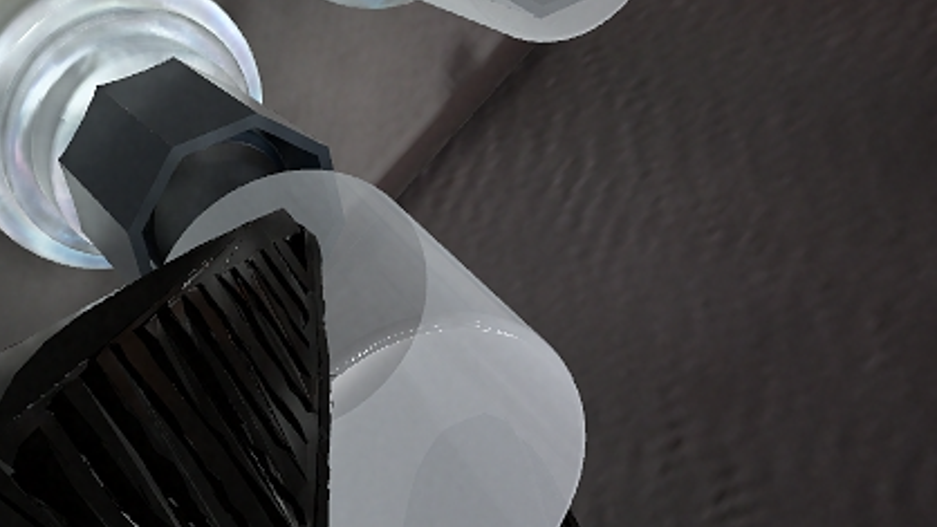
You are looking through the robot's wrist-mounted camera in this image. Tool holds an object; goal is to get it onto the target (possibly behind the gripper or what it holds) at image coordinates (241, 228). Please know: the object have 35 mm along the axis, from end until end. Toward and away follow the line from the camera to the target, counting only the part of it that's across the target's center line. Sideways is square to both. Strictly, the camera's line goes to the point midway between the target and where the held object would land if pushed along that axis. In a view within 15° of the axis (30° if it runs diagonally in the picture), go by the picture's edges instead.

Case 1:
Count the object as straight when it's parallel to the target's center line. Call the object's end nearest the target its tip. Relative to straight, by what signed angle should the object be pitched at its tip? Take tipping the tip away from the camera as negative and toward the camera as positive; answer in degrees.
+6°
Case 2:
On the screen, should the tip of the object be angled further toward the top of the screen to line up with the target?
No
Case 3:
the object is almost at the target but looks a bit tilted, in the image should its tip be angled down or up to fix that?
its tip should be angled down.
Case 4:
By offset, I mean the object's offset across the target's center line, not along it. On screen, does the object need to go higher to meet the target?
Yes
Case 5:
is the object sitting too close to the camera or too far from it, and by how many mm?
too far from the camera, 8 mm
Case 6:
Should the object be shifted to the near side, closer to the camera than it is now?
Yes
